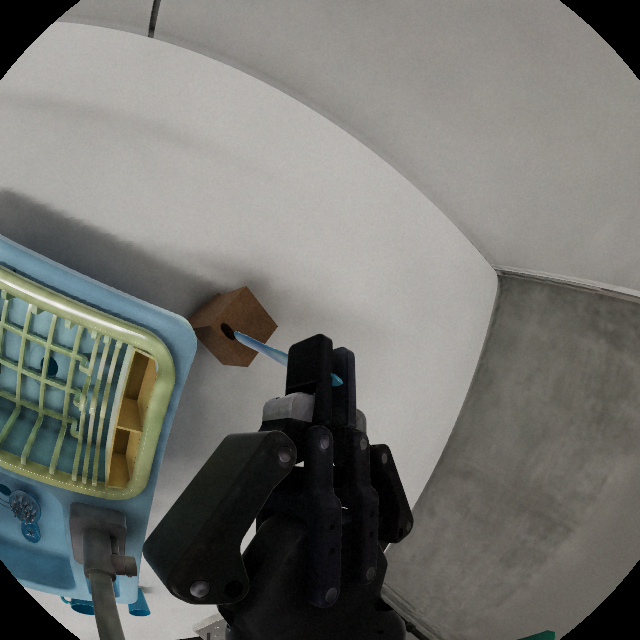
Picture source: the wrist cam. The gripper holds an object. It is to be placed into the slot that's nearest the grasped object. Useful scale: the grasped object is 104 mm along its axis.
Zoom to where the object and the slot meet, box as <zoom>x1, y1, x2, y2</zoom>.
<zoom>180, 280, 280, 380</zoom>
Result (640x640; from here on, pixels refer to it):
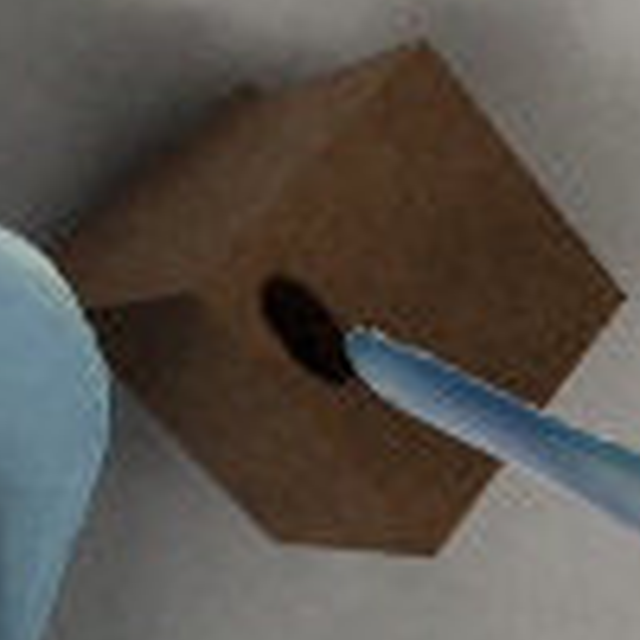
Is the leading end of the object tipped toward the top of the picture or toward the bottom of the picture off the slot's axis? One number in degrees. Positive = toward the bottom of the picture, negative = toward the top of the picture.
-14
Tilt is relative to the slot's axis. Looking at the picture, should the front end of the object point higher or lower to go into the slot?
lower
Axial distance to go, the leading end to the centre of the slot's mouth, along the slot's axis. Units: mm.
21 mm
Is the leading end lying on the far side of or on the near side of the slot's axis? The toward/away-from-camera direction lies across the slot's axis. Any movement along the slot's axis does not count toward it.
near side
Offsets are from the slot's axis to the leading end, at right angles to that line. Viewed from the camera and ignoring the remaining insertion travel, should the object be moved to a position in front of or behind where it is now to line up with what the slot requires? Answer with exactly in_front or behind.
behind
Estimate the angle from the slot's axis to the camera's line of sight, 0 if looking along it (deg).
29
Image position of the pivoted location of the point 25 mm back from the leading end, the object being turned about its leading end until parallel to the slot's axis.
(487, 345)
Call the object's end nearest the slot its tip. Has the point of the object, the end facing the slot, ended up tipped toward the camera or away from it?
Away from it
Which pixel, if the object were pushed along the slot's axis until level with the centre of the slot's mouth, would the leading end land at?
(273, 364)
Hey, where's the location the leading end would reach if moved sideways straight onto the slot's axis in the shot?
(396, 320)
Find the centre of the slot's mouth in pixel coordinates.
(308, 330)
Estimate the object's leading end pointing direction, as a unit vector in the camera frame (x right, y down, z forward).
[-0.66, -0.15, 0.74]
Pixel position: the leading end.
(359, 356)
